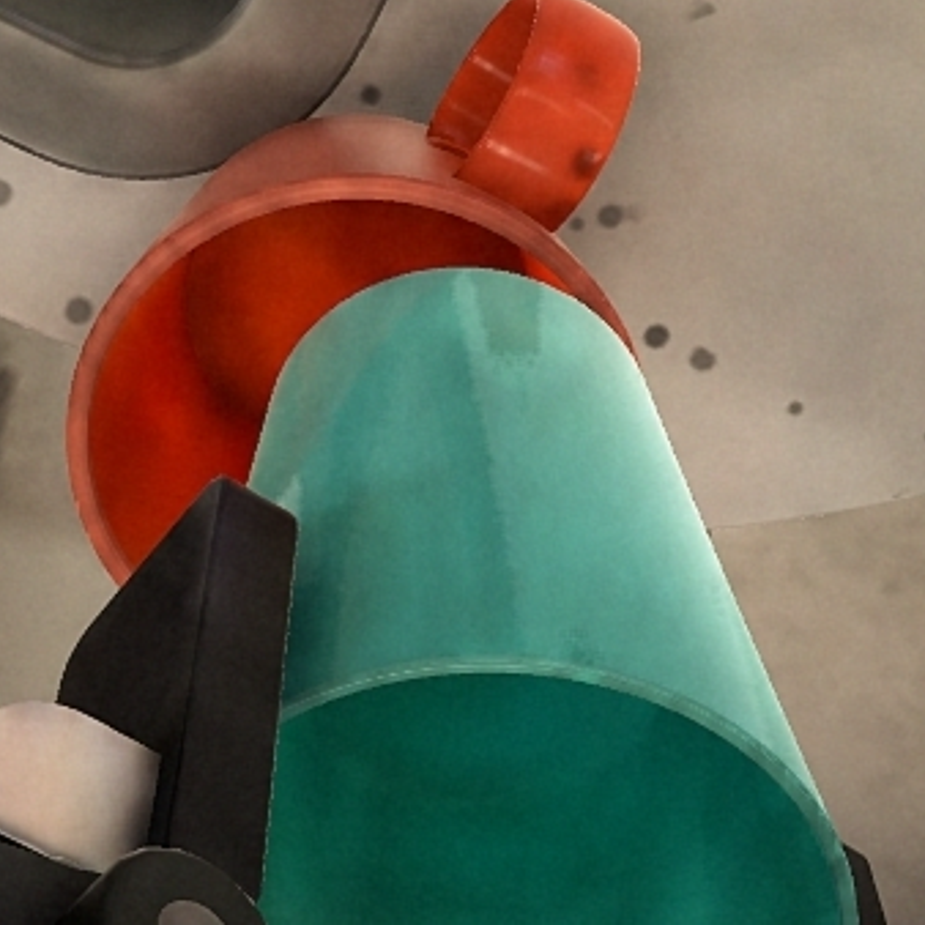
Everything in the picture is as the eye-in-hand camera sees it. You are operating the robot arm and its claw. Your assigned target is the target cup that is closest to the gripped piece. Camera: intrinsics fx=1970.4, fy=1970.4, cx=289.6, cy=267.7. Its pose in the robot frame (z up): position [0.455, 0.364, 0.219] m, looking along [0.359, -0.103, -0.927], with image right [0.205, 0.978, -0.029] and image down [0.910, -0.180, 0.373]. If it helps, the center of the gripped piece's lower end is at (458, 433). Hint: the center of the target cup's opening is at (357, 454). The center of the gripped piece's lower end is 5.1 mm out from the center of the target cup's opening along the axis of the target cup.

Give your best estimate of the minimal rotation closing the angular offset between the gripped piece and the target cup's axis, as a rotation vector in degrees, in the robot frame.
[-2, -5, 0]
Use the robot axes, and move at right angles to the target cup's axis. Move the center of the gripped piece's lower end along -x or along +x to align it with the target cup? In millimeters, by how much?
3.0 mm +x
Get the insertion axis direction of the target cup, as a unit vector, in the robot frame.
[0.00, 0.00, -1.00]
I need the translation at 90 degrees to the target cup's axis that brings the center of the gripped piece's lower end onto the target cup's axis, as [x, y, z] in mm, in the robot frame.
[3.0, -10.5, 0.0]
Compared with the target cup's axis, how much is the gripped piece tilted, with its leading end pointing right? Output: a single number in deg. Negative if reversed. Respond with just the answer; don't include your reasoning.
+1
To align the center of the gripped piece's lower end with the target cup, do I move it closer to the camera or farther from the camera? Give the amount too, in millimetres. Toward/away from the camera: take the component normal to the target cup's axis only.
4.4 mm farther
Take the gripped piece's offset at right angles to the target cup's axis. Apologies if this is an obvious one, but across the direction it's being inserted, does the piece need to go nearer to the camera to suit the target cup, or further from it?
further
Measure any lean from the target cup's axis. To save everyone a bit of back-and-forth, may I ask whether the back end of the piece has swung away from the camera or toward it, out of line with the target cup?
Away
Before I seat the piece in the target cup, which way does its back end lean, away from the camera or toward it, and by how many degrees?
Away from the camera, by 5 degrees.
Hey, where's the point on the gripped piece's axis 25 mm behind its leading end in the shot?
(467, 589)
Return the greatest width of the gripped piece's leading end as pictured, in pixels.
385
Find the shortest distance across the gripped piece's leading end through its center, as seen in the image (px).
327
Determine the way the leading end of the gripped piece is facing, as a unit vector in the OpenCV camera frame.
[0.05, -0.46, 0.89]
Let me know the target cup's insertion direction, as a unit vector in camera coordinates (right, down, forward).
[0.03, -0.37, 0.93]
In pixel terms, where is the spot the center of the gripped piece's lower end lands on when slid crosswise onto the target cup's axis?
(357, 478)
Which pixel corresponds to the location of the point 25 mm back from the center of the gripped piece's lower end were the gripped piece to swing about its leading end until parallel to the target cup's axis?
(473, 566)
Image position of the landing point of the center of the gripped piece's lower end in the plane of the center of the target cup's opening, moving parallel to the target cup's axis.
(456, 409)
